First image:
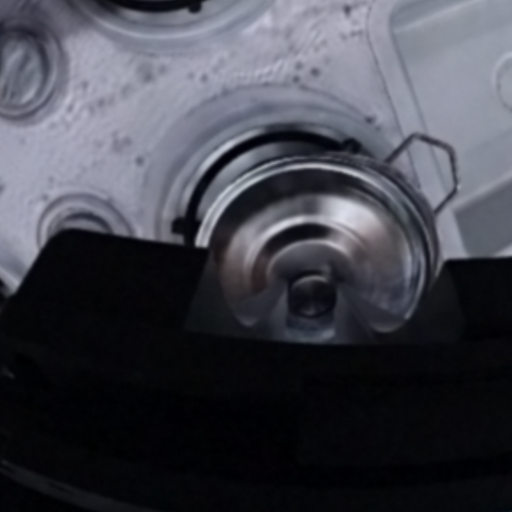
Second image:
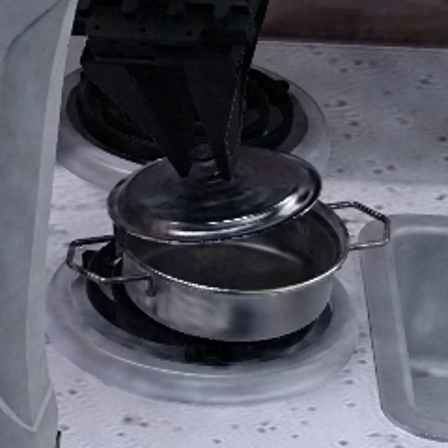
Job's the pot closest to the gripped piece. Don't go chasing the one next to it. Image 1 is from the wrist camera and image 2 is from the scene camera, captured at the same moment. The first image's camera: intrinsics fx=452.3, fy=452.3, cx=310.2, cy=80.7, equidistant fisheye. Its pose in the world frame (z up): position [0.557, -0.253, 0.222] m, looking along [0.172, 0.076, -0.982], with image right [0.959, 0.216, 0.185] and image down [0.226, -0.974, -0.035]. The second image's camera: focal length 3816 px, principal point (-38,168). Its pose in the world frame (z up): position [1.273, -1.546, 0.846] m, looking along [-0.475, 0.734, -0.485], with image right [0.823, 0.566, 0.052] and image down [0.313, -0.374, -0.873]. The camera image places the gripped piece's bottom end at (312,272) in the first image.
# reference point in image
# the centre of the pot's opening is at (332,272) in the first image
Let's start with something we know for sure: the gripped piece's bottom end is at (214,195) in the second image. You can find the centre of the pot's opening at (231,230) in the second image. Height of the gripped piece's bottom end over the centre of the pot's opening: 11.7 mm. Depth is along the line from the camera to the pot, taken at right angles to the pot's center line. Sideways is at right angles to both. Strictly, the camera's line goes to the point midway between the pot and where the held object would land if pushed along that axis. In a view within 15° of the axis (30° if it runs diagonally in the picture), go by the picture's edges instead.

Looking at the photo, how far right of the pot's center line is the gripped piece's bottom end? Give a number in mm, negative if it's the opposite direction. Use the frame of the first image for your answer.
-6.8
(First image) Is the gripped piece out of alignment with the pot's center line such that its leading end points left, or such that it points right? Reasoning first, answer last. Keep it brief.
Leading end at (312,272)
20 mm back along its center line: (311,294)
If it were straight, that would be at (323,294)
The difference has a component of 10.7 px left
At about 2.96 px/mm, that's 10.7 / 2.96 = 3.6 mm
Its tail end leans asin(3.6 / 20) = 10° that way, so its leading end points right
So: Right
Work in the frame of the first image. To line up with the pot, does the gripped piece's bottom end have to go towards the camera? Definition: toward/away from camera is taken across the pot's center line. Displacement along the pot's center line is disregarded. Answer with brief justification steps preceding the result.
The first image: leading end at (312,272), pot at (332,272)
The second image: leading end at (214,195), pot at (231,230)
Let g be the gap along the axis, d the offset away from the first image's camera, and s the offset to the right in the first image
s ≈ -6.8 mm
In the first image it looks -3.7 mm out along the axis: 0.43 g + 0.9 d + 0.04 s = -3.7
In the second image it looks 14.0 mm out along the axis: 0.87 g - 0.48 d + 0.1 s = 14.0
Solving: g = 11.7 mm, d = -9.4 mm
So: No
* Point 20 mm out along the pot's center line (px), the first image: (344,291)
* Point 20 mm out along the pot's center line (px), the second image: (235,189)
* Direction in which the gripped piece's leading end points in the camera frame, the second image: [0.14, 0.90, 0.42]
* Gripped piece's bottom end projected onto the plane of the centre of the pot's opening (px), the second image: (211,219)
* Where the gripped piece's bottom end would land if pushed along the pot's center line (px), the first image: (307,262)
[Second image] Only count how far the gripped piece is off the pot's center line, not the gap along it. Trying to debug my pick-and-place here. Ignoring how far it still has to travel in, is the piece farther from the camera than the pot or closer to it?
Farther
